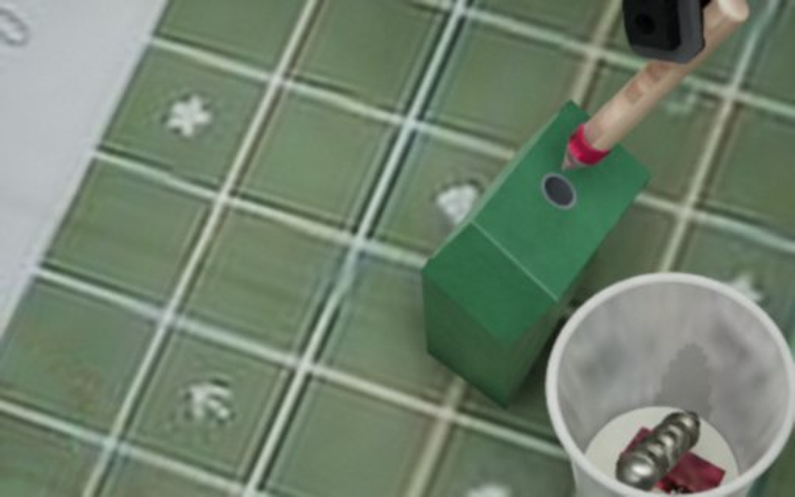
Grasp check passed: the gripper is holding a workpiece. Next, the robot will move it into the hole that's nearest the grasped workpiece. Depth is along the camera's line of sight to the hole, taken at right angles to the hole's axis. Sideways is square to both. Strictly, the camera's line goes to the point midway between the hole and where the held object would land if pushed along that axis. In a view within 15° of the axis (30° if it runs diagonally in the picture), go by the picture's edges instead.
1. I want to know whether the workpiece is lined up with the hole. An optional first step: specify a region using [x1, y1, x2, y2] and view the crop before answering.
[500, 120, 660, 280]
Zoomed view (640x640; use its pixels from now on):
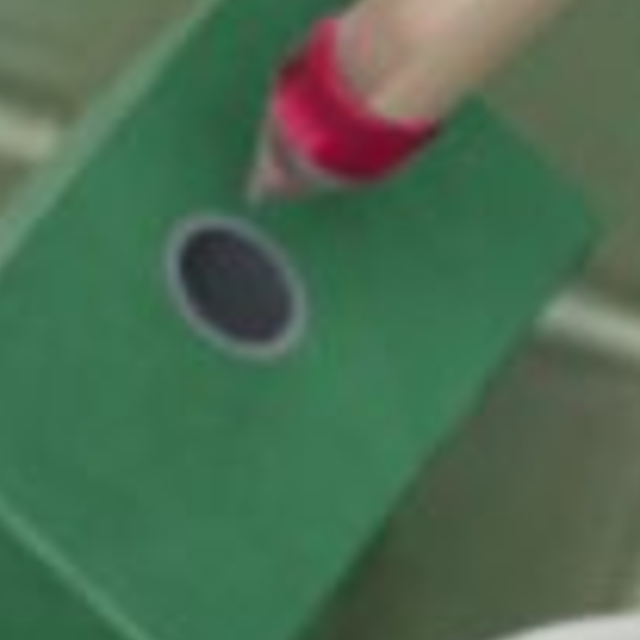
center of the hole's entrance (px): (235, 285)
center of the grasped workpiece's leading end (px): (252, 199)
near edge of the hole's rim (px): (201, 317)
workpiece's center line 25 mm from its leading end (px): (428, 31)
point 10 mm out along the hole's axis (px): (305, 220)
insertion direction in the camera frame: [-0.49, 0.48, 0.72]
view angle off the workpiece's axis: 47°
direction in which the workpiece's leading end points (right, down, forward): [-0.49, 0.49, 0.73]
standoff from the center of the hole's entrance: 7.0 mm
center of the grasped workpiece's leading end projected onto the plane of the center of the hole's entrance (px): (203, 245)
